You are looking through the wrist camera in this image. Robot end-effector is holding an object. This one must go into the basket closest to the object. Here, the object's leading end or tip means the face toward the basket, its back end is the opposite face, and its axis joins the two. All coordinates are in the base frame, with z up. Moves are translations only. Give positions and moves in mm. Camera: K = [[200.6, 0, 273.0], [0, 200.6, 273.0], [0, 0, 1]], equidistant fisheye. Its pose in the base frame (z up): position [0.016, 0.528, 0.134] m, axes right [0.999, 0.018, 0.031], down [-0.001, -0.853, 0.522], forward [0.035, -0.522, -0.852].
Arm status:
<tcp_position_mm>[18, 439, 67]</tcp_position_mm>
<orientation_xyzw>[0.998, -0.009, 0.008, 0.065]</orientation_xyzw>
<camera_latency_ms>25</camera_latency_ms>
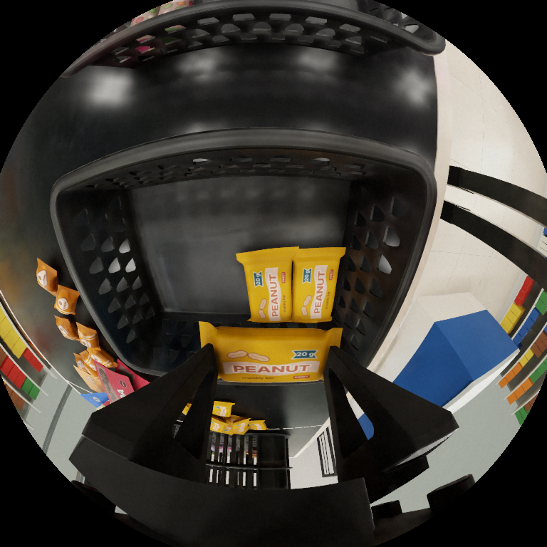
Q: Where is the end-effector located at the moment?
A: [18, 439, 67]
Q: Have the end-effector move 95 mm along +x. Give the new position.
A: [113, 439, 67]
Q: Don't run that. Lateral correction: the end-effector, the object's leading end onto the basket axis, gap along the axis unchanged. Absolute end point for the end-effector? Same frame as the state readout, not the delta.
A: [-8, 464, 67]
